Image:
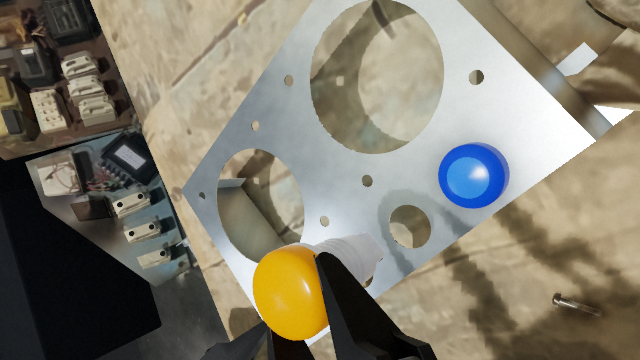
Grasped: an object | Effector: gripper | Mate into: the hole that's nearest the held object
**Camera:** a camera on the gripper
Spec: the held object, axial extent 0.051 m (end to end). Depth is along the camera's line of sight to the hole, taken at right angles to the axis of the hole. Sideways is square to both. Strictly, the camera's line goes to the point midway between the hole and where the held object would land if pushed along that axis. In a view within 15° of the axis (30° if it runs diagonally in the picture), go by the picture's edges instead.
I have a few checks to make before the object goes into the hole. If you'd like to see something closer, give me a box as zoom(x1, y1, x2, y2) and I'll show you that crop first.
zoom(220, 90, 490, 360)
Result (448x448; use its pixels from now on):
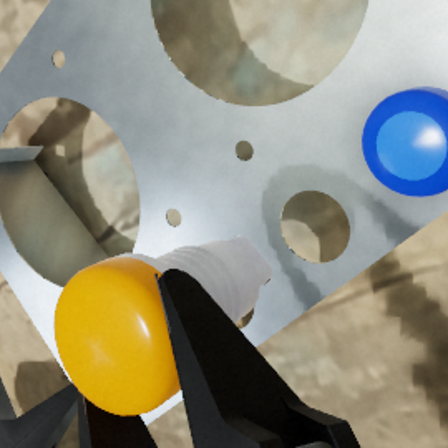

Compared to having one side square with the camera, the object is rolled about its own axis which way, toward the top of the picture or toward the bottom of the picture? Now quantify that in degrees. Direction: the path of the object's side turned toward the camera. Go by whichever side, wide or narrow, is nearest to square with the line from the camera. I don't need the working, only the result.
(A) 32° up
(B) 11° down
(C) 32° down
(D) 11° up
D

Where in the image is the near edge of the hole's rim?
[343, 209]

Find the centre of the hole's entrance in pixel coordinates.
[313, 227]

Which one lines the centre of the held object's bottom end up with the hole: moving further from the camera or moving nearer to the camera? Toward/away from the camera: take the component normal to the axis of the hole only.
Further

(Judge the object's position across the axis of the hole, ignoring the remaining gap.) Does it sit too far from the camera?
No.

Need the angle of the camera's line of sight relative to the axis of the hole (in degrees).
28

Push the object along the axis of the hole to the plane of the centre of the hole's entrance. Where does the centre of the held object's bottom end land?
[326, 217]

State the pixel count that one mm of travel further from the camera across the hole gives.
3.1

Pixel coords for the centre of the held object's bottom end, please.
[243, 268]

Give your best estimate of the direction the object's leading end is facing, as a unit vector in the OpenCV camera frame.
[0.58, -0.14, 0.80]

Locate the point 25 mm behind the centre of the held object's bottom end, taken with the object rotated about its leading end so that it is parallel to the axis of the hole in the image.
[183, 304]

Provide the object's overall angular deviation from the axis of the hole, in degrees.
1
